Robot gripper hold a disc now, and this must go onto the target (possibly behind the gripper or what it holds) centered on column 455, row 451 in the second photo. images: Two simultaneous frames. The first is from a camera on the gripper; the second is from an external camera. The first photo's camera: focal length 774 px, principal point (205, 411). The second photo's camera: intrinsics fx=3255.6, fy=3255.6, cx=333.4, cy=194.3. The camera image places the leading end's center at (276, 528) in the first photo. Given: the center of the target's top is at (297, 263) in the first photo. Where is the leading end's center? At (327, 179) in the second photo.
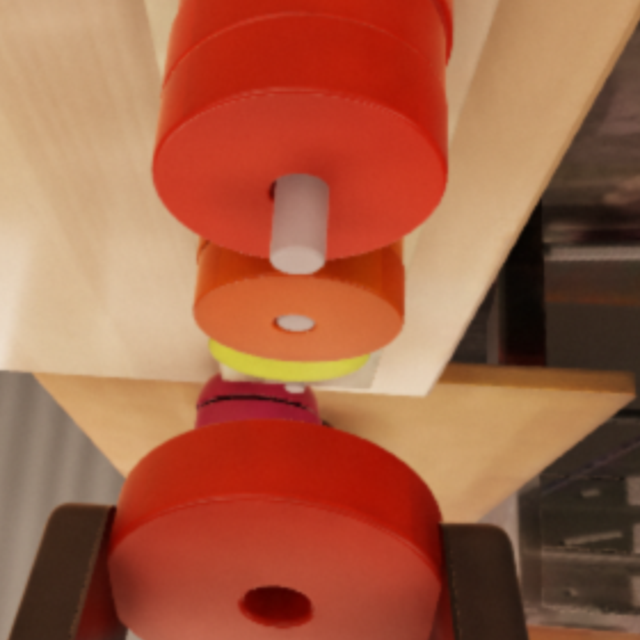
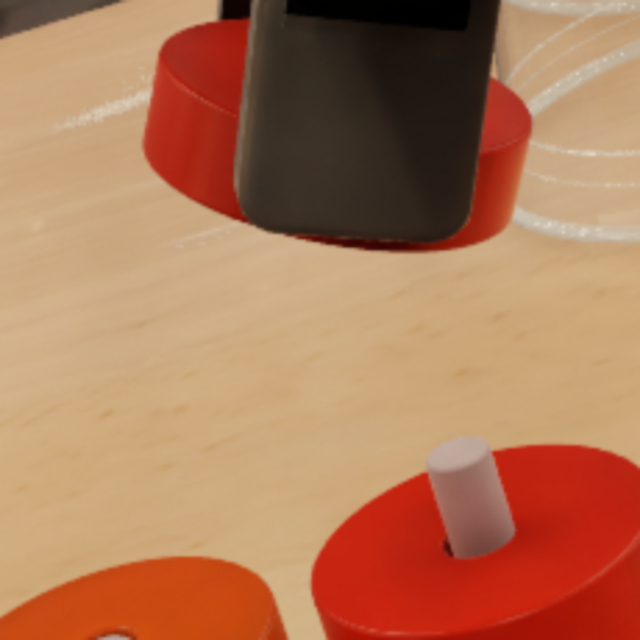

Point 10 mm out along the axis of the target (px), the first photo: (291, 338)
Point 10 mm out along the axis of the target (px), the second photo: (428, 365)
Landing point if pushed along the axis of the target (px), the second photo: (417, 461)
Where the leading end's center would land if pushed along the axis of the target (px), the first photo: (294, 278)
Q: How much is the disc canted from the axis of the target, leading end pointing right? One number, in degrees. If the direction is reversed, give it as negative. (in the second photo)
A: -27
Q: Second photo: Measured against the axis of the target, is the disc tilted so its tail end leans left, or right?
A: Right
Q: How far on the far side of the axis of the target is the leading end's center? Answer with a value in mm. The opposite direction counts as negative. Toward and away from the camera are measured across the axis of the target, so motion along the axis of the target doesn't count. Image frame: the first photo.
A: +4
